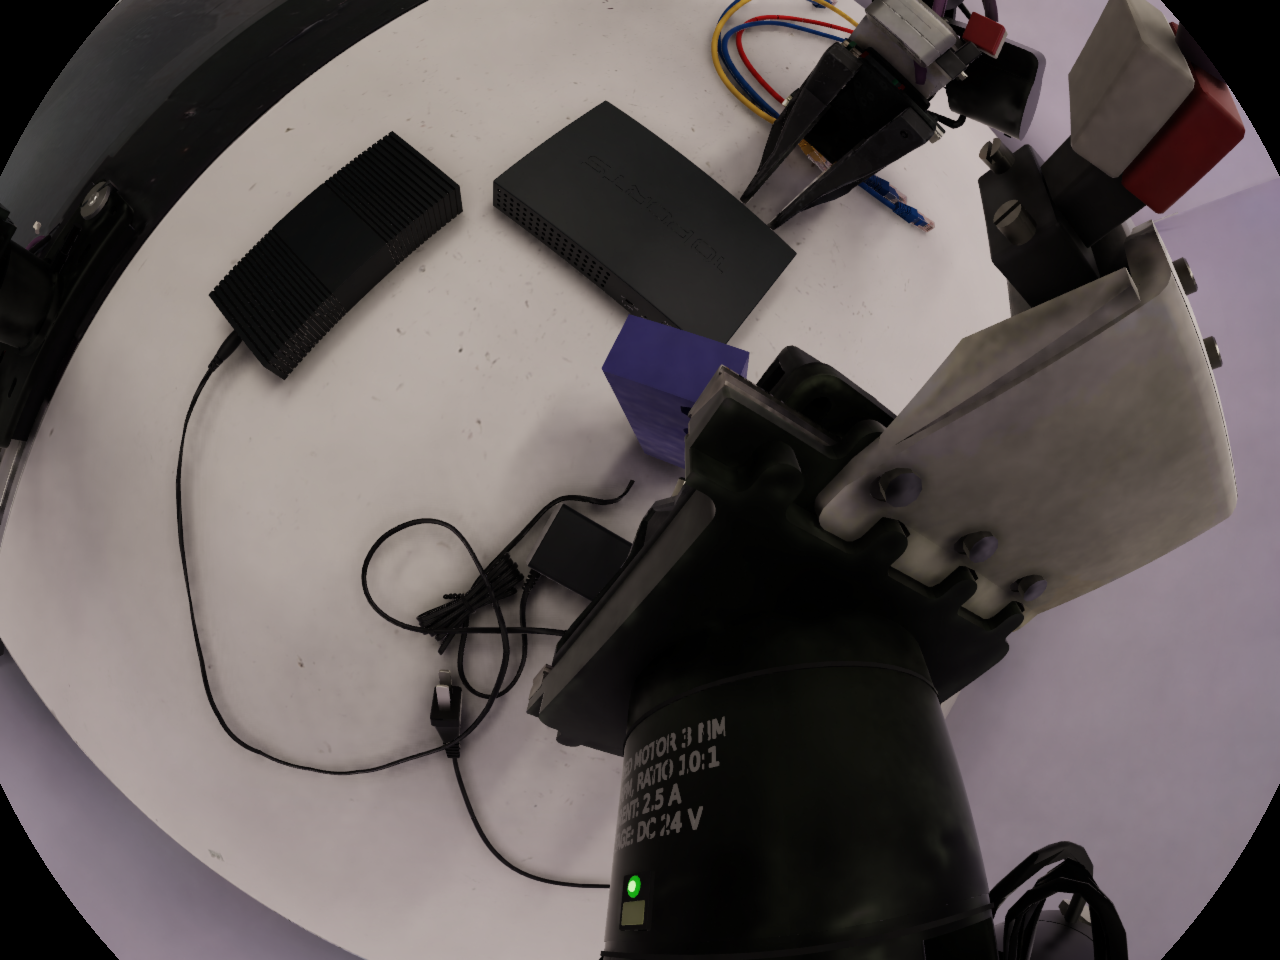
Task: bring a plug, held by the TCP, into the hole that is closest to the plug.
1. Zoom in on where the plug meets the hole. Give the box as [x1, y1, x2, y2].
[640, 390, 740, 490]
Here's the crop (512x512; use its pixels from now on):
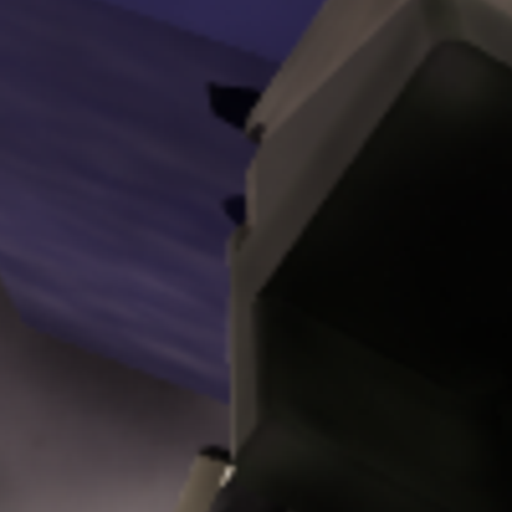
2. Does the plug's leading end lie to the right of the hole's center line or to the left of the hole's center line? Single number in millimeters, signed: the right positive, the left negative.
2.7
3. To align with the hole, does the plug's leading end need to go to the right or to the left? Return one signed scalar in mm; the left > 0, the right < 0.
2.7
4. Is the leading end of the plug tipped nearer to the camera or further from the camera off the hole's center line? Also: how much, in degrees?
2 degrees further
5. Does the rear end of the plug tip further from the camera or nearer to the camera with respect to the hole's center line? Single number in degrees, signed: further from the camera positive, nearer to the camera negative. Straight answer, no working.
-2
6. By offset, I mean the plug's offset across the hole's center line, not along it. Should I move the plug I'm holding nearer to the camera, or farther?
I should move it nearer.
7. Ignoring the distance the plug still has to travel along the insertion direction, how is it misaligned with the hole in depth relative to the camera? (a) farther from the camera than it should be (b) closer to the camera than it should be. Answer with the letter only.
a
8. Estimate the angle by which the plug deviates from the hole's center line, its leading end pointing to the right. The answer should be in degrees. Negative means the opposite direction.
-1
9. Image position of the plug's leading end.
[234, 459]
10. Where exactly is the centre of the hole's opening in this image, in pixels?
[292, 232]
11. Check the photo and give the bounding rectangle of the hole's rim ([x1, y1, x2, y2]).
[221, 196, 362, 267]
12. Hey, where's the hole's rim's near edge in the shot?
[300, 211]
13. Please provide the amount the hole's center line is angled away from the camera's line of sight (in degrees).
74
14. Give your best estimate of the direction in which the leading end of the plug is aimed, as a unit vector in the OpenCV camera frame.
[0.39, -0.90, 0.18]
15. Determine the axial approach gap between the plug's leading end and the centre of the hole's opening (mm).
17.8
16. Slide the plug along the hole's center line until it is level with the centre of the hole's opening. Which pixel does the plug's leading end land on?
[319, 255]
